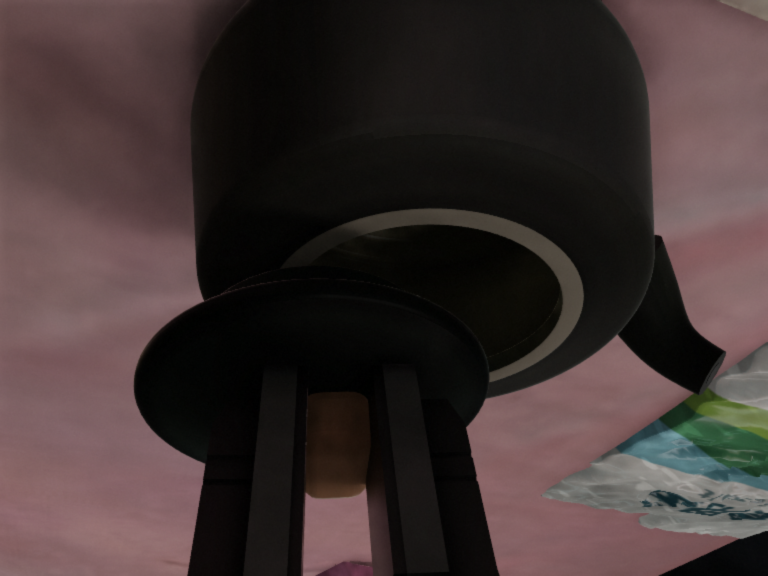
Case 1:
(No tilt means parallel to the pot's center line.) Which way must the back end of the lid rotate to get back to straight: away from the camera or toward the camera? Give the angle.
Away from the camera, 3°

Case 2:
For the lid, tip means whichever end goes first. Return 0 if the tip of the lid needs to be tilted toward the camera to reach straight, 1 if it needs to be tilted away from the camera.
0

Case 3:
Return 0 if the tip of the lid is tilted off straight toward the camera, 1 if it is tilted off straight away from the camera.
1

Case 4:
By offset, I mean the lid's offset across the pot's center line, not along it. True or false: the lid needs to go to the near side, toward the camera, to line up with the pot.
True

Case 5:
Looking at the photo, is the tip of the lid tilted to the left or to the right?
To the left.

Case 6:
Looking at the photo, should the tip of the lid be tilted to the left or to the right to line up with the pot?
To the right.

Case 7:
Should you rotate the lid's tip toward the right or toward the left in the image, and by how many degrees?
Toward the right, 4°

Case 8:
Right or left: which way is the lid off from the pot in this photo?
It's off to the left.

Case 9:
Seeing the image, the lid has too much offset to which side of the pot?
The left
